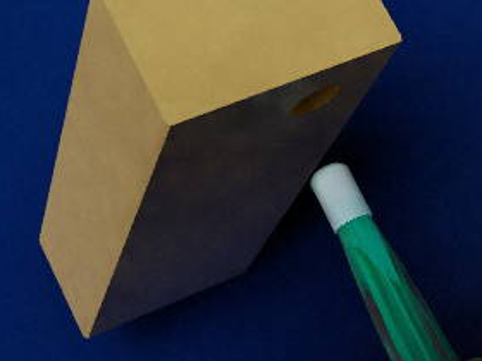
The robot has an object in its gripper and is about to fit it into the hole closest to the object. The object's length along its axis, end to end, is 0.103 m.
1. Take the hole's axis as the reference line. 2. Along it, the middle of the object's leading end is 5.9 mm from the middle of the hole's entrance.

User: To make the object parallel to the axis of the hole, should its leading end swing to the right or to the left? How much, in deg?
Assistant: left, 1°

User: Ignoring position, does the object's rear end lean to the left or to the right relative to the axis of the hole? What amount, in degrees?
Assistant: left, 1°

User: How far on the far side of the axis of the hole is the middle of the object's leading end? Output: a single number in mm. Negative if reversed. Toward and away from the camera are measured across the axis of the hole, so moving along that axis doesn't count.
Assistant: 10

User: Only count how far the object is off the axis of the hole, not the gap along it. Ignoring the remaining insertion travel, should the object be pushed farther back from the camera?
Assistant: No.

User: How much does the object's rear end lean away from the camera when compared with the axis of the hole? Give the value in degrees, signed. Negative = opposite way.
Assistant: -2
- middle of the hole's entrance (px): [315, 100]
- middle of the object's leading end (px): [325, 168]
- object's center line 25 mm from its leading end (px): [413, 340]
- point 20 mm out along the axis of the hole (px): [391, 240]
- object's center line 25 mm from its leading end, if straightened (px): [417, 339]
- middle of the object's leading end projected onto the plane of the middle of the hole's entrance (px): [304, 130]
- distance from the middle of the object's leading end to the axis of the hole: 10 mm
